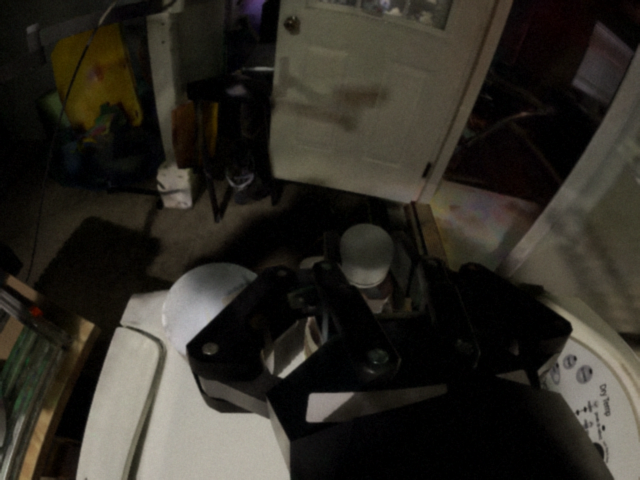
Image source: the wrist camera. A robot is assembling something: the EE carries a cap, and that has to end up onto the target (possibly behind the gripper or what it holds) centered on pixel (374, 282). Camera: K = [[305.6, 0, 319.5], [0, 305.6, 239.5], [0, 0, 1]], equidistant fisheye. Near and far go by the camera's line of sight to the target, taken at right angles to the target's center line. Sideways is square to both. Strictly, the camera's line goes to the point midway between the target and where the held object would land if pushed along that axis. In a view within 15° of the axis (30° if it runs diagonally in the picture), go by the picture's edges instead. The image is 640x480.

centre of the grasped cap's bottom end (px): (362, 263)
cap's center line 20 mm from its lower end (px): (368, 245)
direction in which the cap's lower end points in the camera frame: [-0.04, 0.54, 0.84]
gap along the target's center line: 9.9 mm
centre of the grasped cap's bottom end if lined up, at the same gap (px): (378, 273)
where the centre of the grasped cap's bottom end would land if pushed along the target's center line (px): (358, 273)
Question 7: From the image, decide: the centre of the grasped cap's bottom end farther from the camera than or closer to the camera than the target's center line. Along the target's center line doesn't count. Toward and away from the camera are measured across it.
farther
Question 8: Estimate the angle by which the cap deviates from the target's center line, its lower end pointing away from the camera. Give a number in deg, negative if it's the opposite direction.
+9
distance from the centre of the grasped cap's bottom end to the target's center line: 10.9 mm
